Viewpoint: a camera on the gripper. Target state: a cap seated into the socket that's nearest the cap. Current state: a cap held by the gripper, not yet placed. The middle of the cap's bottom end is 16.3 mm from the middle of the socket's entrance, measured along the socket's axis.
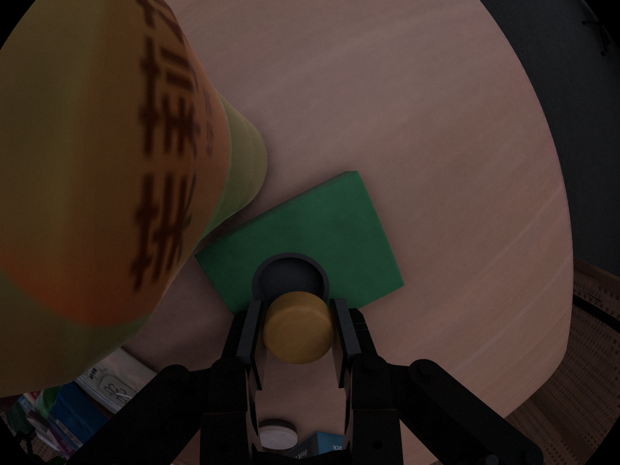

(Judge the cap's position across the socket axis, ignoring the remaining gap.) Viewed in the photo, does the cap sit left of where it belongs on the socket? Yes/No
No
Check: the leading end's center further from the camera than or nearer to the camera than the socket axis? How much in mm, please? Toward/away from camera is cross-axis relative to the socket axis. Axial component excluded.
8.1 mm further
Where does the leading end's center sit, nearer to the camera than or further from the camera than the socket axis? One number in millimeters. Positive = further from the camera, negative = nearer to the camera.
8.1
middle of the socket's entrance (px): (290, 289)
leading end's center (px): (298, 319)
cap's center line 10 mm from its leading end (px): (298, 330)
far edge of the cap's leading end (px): (298, 345)
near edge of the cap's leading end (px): (299, 290)
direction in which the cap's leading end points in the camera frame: [-0.04, -0.16, 0.99]
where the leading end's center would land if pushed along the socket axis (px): (298, 302)
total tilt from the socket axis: 5°
